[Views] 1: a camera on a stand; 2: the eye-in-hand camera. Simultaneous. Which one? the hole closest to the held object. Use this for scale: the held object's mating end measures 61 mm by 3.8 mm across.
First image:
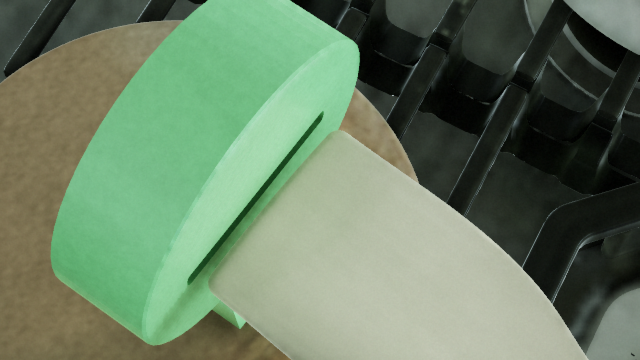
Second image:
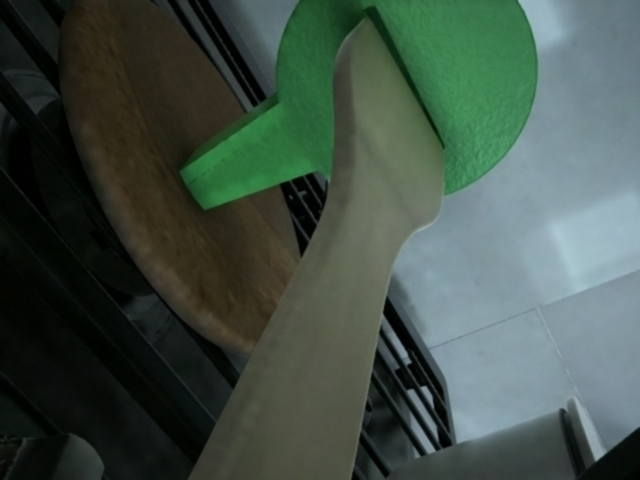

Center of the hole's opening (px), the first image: (257, 196)
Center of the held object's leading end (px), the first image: (268, 202)
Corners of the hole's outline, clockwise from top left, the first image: (324, 108), (323, 118), (187, 287), (186, 279)
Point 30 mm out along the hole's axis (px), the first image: (345, 256)
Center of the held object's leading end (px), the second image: (405, 85)
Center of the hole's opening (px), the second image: (404, 82)
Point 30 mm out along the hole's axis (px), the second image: (405, 103)
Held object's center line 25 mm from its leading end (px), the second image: (399, 103)
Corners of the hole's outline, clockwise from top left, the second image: (358, 11), (374, 3), (446, 149), (432, 156)
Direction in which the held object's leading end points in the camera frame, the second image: [0.18, -0.44, 0.88]
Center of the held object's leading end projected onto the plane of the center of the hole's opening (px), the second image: (404, 83)
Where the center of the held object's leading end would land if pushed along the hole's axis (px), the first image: (258, 195)

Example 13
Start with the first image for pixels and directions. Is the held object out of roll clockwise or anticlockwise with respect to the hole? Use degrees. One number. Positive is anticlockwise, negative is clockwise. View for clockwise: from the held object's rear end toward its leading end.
2.9

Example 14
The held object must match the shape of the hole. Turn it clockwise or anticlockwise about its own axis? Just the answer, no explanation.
Clockwise

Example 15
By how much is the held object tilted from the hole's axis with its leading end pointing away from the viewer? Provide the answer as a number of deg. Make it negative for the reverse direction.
-4.7
